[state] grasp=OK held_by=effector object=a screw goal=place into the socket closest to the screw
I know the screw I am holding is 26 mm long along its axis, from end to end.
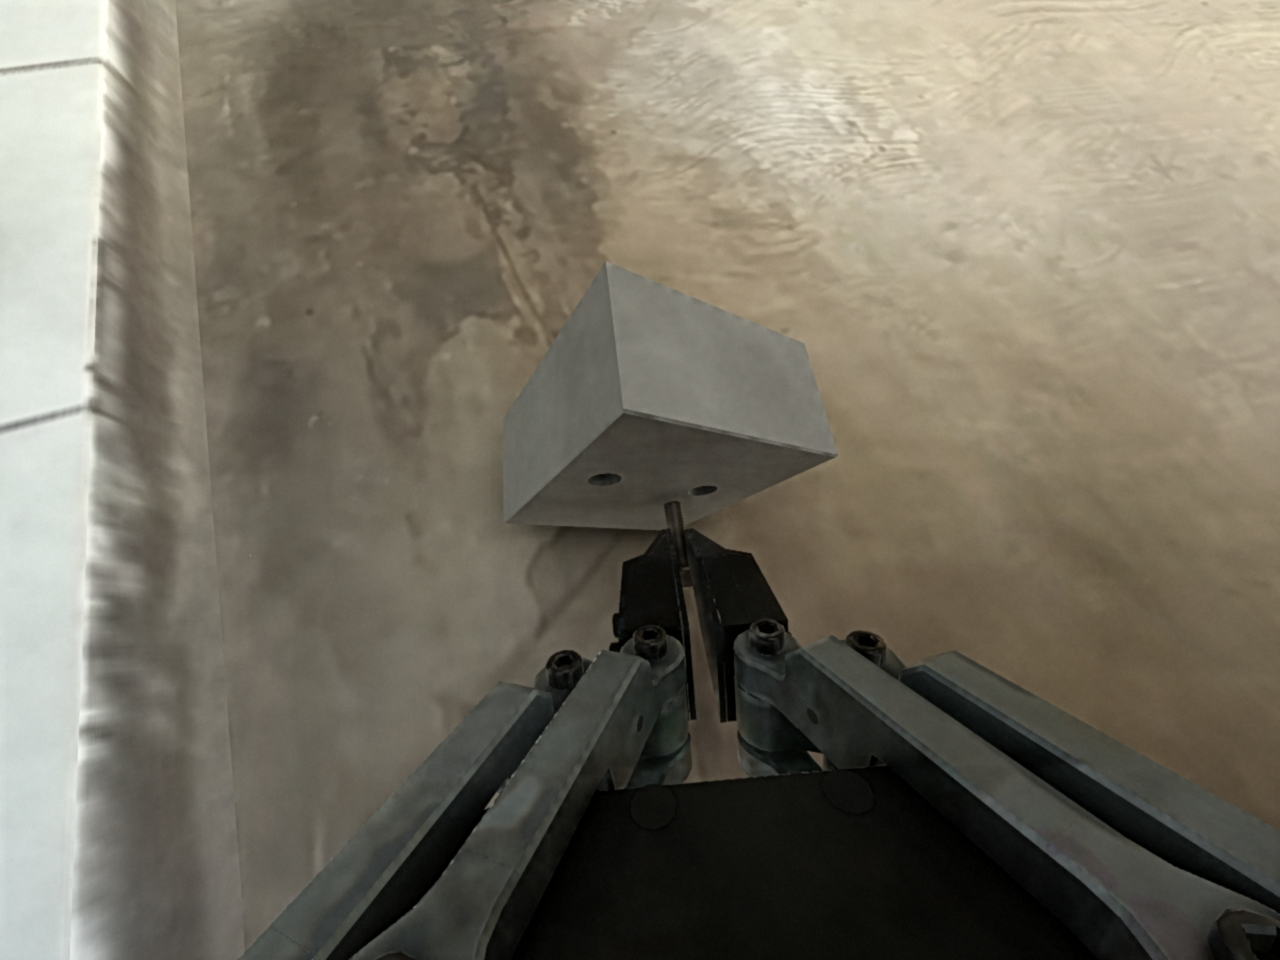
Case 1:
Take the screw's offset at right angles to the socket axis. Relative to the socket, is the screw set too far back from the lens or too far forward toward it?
Too far back from the lens, 1.8 mm.
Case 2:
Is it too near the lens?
No
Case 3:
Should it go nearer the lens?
Yes
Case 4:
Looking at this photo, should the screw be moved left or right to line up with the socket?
It should be moved right.
